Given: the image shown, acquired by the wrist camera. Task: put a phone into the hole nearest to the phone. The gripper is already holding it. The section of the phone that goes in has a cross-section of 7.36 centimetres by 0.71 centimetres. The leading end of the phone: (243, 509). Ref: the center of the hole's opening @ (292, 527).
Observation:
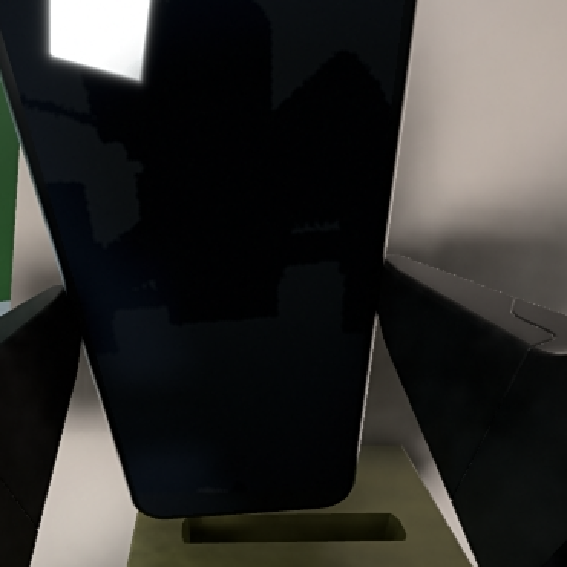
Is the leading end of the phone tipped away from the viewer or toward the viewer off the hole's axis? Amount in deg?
Away, 3°

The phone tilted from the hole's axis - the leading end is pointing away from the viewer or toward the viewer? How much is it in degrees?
Away, 3°

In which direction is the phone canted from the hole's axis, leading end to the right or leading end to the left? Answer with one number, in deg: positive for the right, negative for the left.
5

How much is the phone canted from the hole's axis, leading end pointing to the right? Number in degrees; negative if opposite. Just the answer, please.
5

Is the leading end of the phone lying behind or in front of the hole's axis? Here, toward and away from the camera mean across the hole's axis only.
In front

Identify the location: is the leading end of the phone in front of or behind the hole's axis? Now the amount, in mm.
In front, 3.2 mm

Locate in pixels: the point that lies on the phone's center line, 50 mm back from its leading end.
(232, 387)

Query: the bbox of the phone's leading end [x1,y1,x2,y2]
[153, 496, 333, 522]

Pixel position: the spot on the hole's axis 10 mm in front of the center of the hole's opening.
(295, 507)

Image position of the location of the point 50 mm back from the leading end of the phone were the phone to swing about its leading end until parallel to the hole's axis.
(248, 382)

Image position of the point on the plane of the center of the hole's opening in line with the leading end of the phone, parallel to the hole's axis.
(242, 528)
